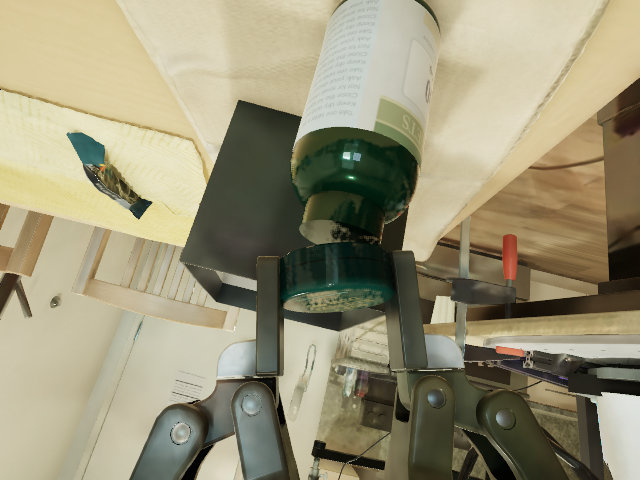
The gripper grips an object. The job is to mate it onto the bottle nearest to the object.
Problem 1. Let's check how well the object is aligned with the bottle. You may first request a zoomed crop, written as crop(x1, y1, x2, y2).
crop(260, 160, 460, 360)
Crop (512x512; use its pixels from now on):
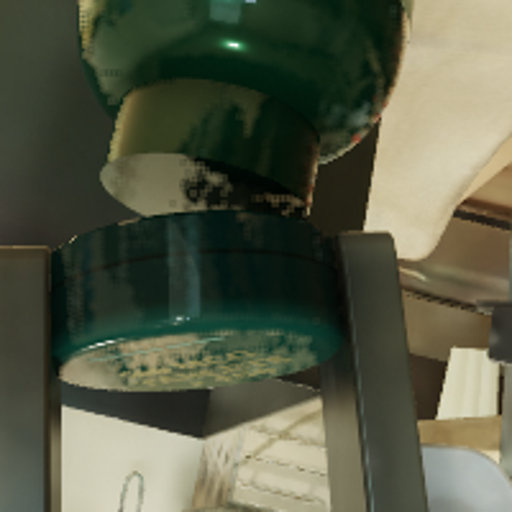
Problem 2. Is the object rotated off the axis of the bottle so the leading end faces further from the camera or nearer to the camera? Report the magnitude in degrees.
further, 2°
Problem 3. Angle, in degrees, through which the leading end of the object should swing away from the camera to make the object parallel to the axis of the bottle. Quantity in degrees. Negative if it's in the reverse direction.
-2
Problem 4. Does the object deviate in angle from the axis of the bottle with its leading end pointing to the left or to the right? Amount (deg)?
left, 17°
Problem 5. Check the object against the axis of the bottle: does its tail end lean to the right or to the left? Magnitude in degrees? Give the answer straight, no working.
right, 17°
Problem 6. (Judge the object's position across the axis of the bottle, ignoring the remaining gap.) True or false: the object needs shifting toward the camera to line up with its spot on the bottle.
False
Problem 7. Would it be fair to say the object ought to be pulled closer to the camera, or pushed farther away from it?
pushed
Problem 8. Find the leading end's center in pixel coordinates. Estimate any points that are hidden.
(187, 261)
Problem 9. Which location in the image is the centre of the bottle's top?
(202, 199)
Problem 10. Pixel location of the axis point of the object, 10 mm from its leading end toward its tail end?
(193, 333)
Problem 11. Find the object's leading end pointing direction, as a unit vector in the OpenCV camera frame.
[-0.07, -0.93, 0.36]
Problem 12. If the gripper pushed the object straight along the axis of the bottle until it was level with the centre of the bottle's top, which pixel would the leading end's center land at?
(203, 189)
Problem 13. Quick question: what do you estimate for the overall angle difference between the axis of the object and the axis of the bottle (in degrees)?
17°
